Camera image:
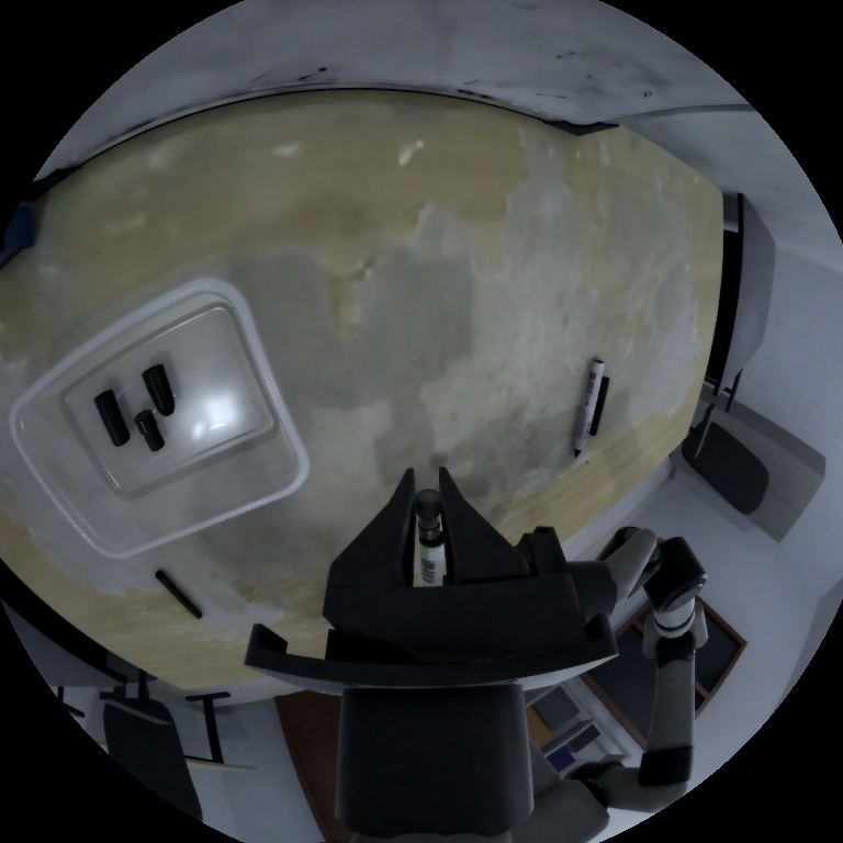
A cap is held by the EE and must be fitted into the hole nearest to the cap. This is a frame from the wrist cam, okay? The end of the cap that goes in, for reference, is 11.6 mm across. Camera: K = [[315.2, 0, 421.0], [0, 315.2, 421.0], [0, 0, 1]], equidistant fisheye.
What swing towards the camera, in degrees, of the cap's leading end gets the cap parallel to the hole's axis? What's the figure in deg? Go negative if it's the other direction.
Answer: -9

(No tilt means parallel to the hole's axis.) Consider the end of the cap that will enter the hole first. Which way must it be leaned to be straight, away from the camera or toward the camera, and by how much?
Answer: Away from the camera, 9°

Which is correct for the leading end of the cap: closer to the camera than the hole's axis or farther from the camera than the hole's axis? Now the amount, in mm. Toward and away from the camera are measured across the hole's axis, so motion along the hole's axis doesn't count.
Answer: closer, 0.4 mm

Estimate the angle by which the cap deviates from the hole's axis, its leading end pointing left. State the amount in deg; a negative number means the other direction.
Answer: -1
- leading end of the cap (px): (429, 532)
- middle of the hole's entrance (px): (432, 537)
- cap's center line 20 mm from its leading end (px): (428, 502)
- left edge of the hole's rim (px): (420, 537)
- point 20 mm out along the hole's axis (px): (432, 512)
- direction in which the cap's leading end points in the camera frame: [0.03, 0.93, 0.36]
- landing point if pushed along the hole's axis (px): (429, 538)
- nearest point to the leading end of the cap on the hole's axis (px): (432, 532)
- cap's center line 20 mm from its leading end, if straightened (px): (429, 506)
